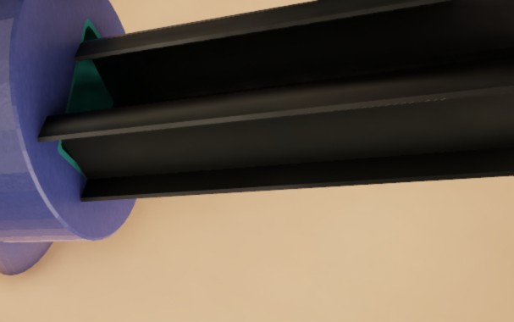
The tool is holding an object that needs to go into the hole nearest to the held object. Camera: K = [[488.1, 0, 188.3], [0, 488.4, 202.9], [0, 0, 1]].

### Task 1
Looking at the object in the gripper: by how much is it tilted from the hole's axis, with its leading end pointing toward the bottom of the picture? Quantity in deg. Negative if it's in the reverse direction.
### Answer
+1
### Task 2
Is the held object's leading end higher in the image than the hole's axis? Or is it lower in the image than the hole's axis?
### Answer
lower
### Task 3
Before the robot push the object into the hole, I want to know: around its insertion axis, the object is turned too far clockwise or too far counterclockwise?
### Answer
Too far clockwise
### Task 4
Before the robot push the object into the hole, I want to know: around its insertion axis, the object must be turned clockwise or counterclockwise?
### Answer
Counterclockwise
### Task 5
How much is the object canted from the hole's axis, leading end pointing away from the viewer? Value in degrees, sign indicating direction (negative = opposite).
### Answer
+1
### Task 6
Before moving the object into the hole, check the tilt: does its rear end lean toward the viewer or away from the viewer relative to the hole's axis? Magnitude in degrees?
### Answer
1° toward
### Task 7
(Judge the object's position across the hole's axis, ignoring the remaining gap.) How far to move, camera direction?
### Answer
9.4 mm away from the camera.
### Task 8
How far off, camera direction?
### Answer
9.4 mm too close to the camera.
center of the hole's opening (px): [96, 107]
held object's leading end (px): [82, 118]
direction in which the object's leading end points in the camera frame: [-0.95, 0.05, 0.31]
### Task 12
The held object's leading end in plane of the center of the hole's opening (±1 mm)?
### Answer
yes
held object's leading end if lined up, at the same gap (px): [97, 107]
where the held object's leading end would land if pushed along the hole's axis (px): [81, 118]
